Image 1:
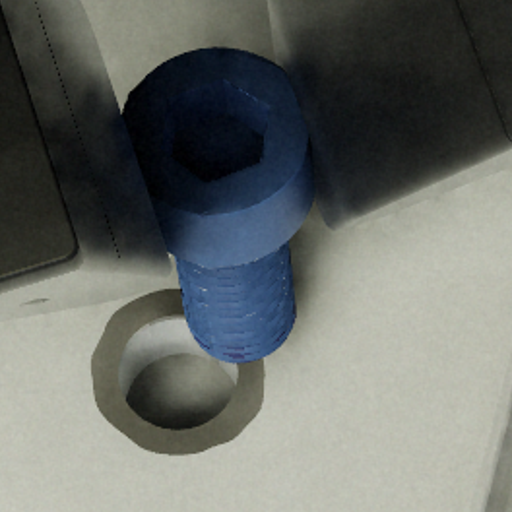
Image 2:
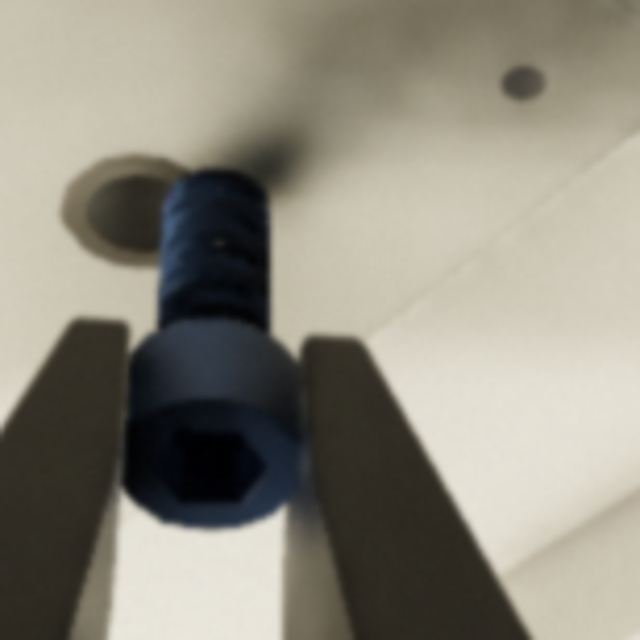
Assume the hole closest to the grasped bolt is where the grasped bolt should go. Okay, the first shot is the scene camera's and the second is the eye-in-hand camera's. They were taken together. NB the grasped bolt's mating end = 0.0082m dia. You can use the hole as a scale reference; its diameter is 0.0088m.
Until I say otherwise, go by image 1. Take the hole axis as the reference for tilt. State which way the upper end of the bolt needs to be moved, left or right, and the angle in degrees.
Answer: Right, 2 degrees
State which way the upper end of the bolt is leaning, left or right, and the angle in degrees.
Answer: Left, 2 degrees
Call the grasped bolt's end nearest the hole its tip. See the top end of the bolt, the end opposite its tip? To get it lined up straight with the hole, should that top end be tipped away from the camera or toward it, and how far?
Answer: Toward the camera, 8 degrees.
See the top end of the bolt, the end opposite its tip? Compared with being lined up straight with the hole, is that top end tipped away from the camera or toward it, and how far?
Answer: Away from the camera, 8 degrees.
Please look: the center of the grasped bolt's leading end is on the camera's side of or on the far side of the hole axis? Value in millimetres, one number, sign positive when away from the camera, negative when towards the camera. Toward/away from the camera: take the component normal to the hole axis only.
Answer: 3.8
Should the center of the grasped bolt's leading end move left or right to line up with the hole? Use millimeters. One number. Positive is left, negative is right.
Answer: 5.0
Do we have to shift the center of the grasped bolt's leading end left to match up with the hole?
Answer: yes
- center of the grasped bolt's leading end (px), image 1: (240, 312)
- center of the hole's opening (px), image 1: (178, 372)
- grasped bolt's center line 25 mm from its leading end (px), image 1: (217, 152)
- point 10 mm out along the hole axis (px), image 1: (172, 332)
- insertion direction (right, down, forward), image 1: [0.03, 0.26, 0.96]
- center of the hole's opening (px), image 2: (141, 214)
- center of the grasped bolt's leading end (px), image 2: (216, 205)
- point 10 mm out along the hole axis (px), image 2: (134, 310)
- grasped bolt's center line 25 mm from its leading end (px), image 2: (210, 433)
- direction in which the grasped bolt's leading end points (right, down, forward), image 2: [0.02, -0.66, 0.75]
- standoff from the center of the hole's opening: 1.0 mm
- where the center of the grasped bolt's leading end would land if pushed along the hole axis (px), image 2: (216, 196)
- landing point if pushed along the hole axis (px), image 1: (240, 316)
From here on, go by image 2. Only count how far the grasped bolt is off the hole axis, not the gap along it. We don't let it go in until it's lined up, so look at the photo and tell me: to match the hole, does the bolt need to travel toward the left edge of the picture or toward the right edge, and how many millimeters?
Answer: Toward the left edge, 5.8 mm
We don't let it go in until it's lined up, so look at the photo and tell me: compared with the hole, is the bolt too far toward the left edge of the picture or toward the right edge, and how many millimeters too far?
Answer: Toward the right edge, 5.8 mm
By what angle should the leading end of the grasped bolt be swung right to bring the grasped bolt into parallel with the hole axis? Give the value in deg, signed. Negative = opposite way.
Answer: 0
